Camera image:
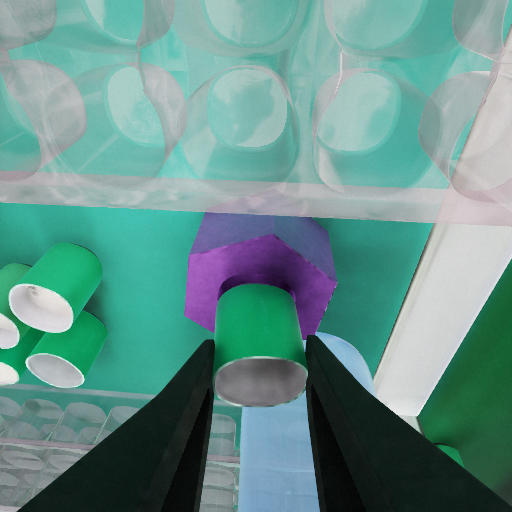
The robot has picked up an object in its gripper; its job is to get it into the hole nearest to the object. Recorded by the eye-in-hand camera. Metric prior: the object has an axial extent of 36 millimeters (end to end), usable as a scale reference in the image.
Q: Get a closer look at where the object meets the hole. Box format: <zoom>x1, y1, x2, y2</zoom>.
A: <zoom>140, 200, 350, 410</zoom>
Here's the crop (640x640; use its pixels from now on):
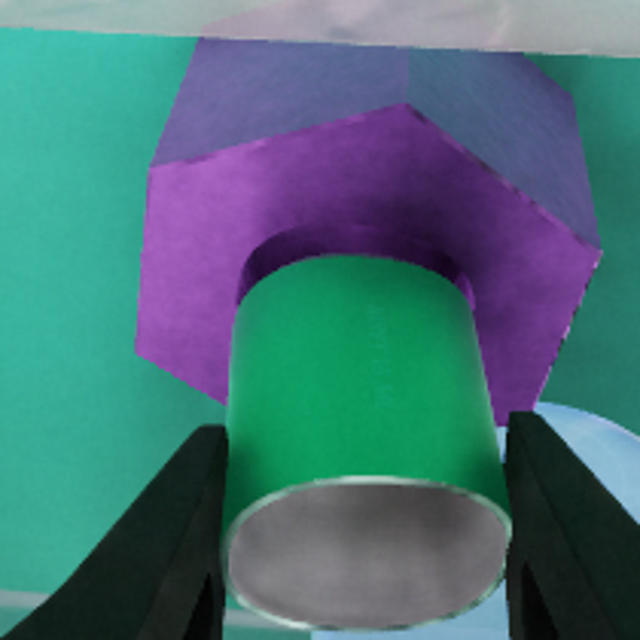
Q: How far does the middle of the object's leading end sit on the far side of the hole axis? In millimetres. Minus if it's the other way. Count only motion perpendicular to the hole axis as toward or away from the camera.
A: -1.6
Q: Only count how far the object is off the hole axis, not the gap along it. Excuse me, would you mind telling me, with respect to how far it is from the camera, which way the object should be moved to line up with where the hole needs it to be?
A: Farther from the camera
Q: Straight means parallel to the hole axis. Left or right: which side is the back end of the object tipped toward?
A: Right
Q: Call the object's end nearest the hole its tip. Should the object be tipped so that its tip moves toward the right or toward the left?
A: Its tip should move toward the right.
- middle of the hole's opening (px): (353, 308)
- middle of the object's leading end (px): (351, 314)
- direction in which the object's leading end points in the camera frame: [-0.05, -0.61, 0.79]
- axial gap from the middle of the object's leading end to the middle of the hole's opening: 2.7 mm
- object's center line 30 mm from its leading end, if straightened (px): (331, 512)
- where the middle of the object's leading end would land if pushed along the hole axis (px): (352, 300)
